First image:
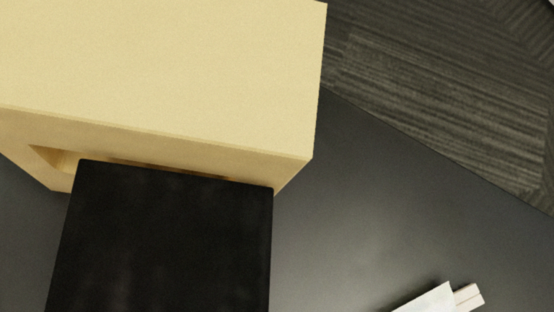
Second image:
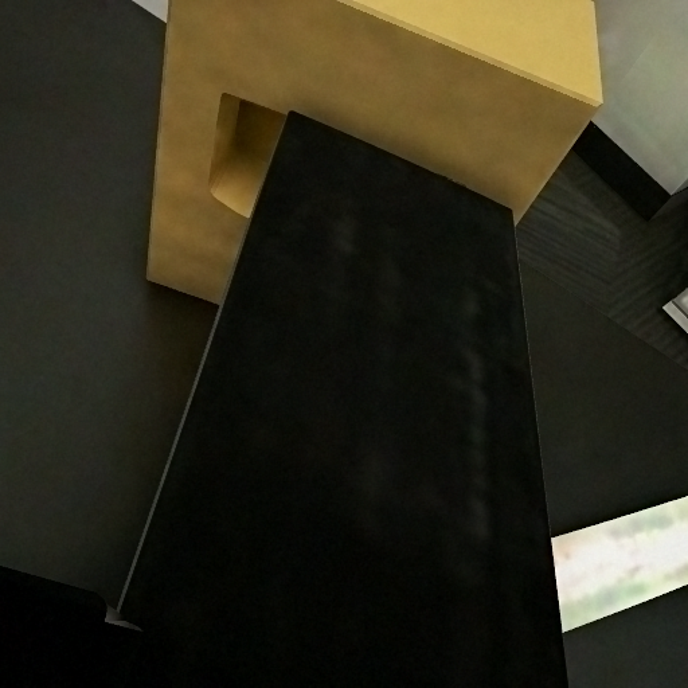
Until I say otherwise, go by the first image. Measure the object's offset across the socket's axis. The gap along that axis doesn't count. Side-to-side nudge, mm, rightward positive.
-11.5 mm
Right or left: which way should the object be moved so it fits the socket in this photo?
left
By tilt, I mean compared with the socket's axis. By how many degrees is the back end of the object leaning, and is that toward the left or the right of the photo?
2°, toward the right.
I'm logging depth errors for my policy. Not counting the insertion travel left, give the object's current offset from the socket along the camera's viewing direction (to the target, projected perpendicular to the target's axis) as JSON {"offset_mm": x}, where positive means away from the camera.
{"offset_mm": -4.1}
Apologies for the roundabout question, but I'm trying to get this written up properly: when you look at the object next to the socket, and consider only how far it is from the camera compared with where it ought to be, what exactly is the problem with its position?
It's too close to the camera
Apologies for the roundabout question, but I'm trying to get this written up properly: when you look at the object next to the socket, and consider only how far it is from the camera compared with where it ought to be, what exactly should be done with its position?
Move it farther from the camera
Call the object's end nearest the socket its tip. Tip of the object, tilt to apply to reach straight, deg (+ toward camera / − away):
7°
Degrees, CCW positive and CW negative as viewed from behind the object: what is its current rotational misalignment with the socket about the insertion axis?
-5°
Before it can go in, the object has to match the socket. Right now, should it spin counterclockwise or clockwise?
counterclockwise
